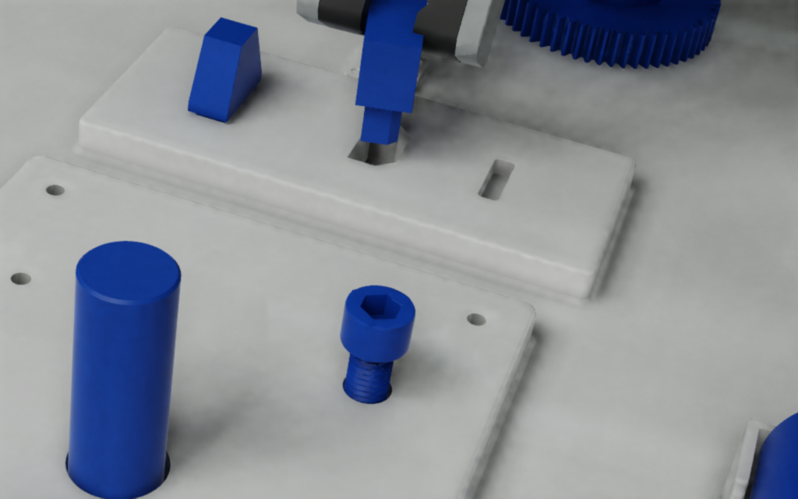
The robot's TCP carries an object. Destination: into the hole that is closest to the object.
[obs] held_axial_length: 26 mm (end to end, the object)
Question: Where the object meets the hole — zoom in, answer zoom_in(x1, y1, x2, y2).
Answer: zoom_in(270, 0, 540, 270)
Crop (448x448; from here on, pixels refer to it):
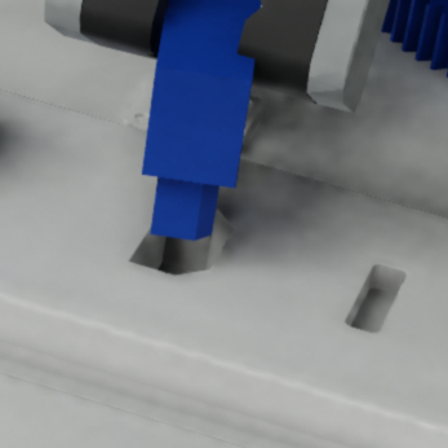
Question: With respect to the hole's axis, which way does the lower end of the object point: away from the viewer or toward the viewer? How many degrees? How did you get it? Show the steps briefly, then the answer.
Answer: If it were straight, the object would be seen about 58° from end-on
It's seen about 57° from end-on
Its tail end leans 58 - 57 = 1° toward the viewer, so its lower end points away from the viewer
Final answer: away, 1°
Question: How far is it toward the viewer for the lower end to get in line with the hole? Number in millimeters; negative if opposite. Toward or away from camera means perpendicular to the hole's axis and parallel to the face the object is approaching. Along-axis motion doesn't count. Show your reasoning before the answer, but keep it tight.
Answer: Lower end at [185, 204], hole at [184, 235]
Gap along the axis ≈ 5.8 mm
Pushed straight in, it lands at [179, 241]
Its miss has a component of 5.8 px toward the viewer
Scale that way ≈ 3.98 px/mm
Offset = 5.8 / 3.98 = 1.5 mm
Final answer: -1.5
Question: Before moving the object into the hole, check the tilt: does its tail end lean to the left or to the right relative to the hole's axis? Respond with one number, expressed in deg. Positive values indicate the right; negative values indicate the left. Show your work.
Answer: Lower end at [185, 204]
20 mm back along its center line: [204, 74]
If it were straight, that would be at [206, 73]
The difference has a component of 2.5 px to the left
At about 7.76 px/mm, that's 2.5 / 7.76 = 0.3 mm
Its tail end leans asin(0.3 / 20) = 1° that way, so its lower end points to the right
Final answer: -1
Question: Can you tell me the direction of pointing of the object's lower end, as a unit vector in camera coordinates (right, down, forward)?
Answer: [-0.13, 0.79, 0.60]
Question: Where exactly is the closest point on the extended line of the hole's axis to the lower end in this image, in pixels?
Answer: [190, 199]
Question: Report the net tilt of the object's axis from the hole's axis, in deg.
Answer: 1°
